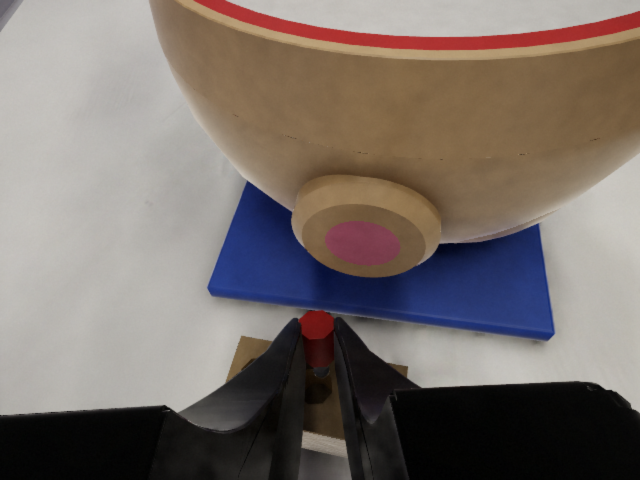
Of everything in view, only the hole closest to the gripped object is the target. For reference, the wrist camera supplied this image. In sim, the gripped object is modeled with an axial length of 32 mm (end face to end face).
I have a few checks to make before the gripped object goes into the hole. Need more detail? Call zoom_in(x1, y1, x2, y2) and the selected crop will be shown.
zoom_in(270, 290, 410, 430)
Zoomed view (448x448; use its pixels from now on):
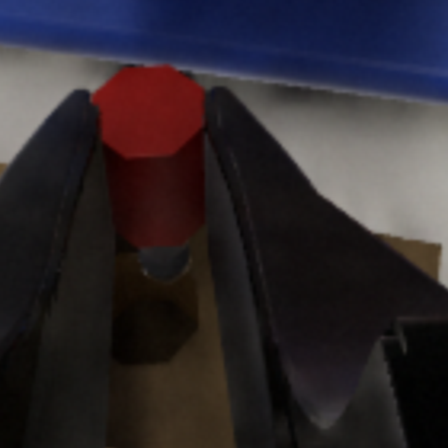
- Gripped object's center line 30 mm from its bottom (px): (148, 117)

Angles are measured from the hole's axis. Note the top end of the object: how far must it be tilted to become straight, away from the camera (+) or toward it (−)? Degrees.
-13°
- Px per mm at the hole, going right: 8.5

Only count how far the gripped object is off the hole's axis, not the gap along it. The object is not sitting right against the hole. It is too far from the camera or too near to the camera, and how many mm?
Too far from the camera, by 2.7 mm.

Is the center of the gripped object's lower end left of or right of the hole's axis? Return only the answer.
Right

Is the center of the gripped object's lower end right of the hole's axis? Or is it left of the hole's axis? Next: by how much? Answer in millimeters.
Right, 3.6 mm
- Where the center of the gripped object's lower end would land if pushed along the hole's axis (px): (167, 278)
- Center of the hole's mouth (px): (142, 307)
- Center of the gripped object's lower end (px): (167, 275)
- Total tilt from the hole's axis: 14°
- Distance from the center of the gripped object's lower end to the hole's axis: 4.5 mm
